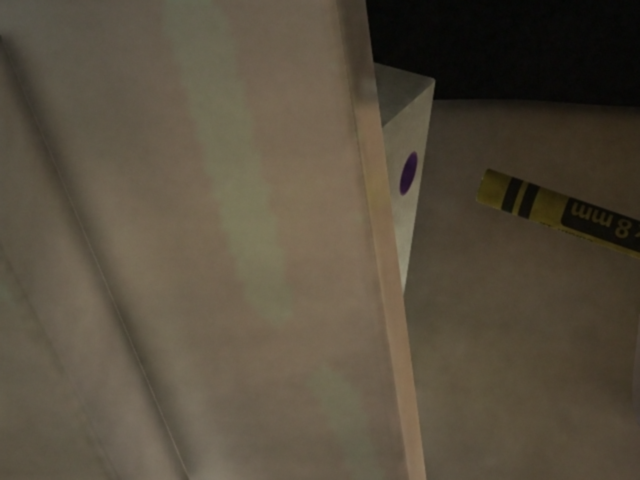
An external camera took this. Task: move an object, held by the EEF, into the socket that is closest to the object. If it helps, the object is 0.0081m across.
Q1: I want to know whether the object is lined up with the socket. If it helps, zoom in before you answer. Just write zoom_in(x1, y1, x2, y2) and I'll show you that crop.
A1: zoom_in(310, 0, 630, 320)
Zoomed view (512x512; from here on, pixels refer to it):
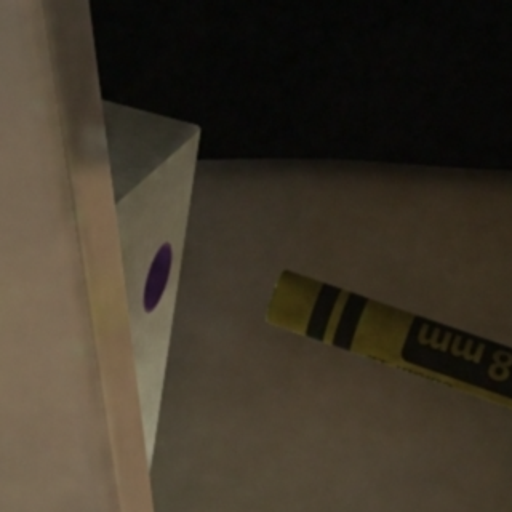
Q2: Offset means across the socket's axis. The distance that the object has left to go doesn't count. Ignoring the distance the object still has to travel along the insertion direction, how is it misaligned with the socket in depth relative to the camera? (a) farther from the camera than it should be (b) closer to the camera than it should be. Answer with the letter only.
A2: a
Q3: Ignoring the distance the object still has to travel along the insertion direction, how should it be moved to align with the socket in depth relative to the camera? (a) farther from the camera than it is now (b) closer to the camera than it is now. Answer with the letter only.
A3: b
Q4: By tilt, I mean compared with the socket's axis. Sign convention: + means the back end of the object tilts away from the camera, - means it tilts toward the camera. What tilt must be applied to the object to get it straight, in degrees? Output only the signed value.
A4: -8
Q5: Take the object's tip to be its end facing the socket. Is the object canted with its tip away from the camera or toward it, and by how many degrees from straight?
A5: Tip toward the camera, 8°
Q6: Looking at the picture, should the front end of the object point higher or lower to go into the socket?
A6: lower
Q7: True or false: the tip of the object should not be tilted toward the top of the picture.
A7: True
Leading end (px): (274, 295)
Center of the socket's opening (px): (157, 277)
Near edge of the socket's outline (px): (148, 275)
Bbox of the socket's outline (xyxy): [144, 245, 170, 310]
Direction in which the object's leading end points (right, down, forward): [-0.92, -0.34, 0.19]
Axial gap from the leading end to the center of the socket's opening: 16.9 mm
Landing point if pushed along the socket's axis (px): (165, 263)
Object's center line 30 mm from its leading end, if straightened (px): (477, 353)
